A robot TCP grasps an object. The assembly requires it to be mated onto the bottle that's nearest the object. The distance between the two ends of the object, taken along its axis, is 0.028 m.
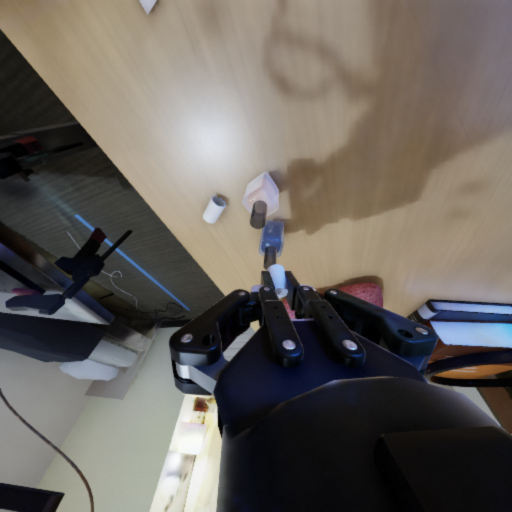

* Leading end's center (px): (275, 270)
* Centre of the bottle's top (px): (269, 266)
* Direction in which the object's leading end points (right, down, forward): [-0.04, -0.70, 0.71]
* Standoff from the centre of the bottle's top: 2.8 mm
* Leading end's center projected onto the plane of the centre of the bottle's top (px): (275, 267)
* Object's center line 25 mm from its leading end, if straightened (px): (275, 291)

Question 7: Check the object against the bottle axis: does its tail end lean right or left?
Right
